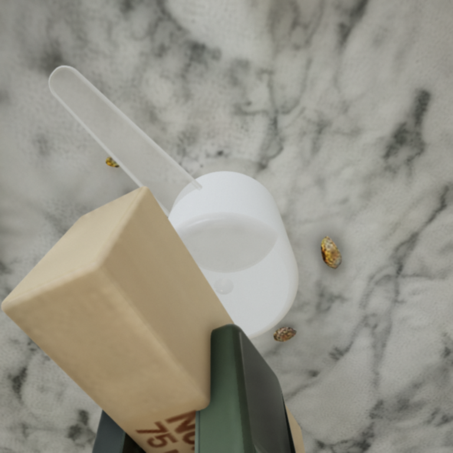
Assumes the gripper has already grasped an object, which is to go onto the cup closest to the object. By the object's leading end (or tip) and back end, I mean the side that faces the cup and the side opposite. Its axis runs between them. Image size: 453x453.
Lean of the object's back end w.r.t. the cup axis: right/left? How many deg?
0°

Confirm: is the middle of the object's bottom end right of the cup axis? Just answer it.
No

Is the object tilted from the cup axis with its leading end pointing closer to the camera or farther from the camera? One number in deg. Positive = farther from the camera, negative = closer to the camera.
-4

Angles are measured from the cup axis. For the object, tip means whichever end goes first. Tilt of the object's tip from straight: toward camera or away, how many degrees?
Toward, 4°

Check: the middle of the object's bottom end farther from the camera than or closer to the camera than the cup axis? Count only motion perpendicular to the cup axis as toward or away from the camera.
Closer
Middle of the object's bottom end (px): x=210, y=340
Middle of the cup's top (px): x=223, y=287
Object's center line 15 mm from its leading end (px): x=205, y=402
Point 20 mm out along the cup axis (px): x=221, y=334
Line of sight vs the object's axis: 46°
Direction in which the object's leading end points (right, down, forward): [0.01, -0.45, 0.89]
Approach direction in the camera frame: [0.01, -0.39, 0.92]
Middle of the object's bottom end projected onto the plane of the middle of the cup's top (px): x=214, y=280
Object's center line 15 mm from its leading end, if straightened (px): x=206, y=398
